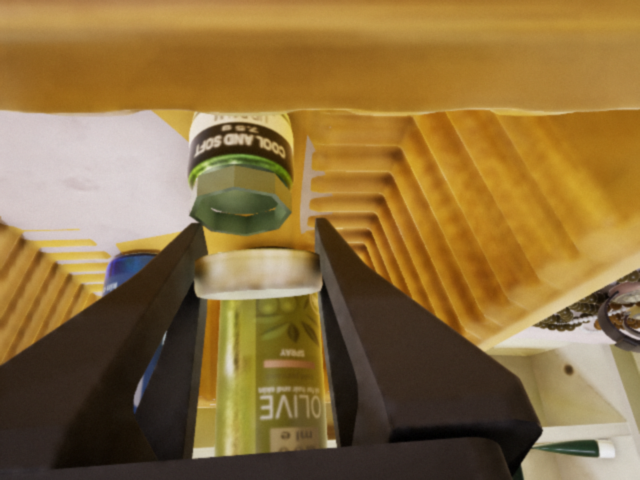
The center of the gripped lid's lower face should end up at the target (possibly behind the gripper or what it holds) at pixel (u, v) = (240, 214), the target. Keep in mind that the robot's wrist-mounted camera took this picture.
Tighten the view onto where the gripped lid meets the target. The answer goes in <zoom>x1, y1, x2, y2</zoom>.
<zoom>150, 140, 360, 350</zoom>
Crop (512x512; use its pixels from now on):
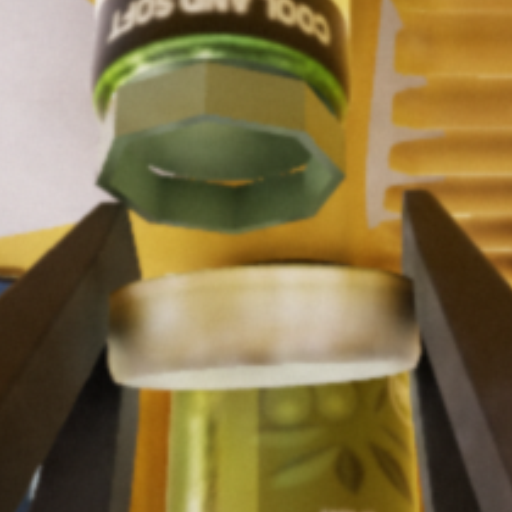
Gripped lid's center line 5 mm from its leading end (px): [266, 338]

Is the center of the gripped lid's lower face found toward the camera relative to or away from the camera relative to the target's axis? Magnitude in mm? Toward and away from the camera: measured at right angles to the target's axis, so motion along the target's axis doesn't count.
Away, 0.4 mm
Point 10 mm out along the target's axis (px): [219, 264]
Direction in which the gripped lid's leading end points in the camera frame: [-0.06, -0.98, 0.19]

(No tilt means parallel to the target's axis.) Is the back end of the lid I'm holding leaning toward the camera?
No.
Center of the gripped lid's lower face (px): [265, 291]

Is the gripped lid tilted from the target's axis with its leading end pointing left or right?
Left

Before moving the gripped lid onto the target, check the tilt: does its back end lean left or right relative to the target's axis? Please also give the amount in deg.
Right, 2°
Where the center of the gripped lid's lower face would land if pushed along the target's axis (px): [265, 184]
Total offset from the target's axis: 4.8 mm
